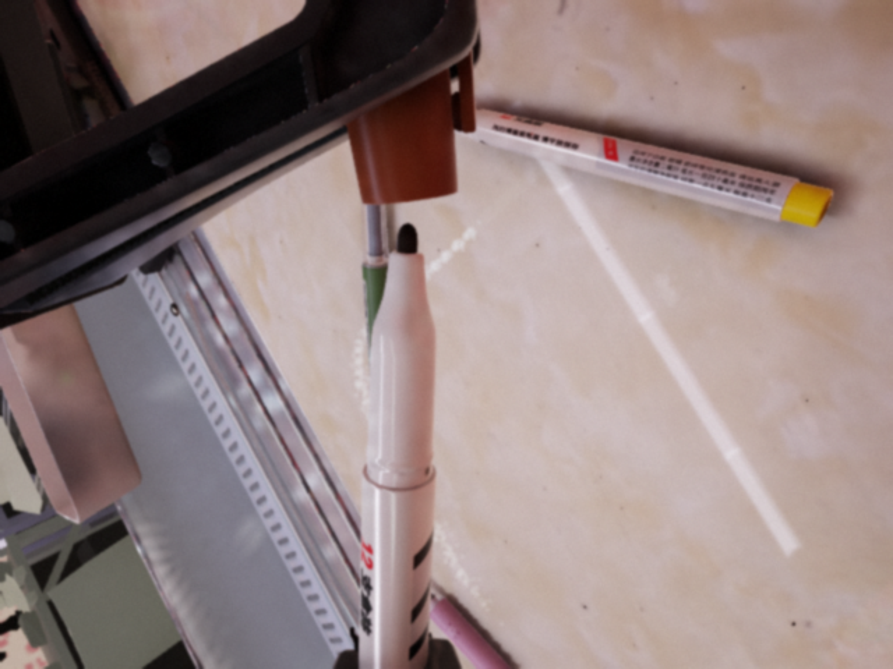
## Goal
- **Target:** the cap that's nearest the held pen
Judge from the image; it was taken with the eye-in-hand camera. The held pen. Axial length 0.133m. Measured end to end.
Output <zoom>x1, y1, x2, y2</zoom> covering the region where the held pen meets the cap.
<zoom>280, 100, 600, 420</zoom>
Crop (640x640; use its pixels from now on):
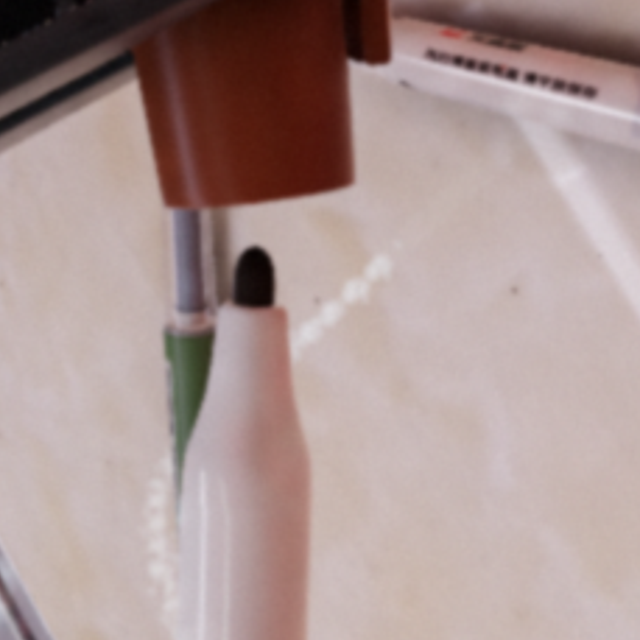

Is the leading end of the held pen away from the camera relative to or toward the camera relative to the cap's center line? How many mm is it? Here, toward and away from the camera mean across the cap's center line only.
Unclear from this view: somewhere between 3.0 mm toward and 7.0 mm away. A closer look or another angle would help.
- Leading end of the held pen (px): (255, 245)
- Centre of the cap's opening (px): (260, 196)
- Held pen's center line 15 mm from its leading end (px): (247, 489)
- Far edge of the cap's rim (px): (259, 190)
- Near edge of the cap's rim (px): (261, 202)
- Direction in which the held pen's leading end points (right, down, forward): [0.05, -0.95, -0.30]
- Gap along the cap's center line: 3.0 mm
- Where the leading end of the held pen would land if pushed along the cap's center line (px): (248, 194)
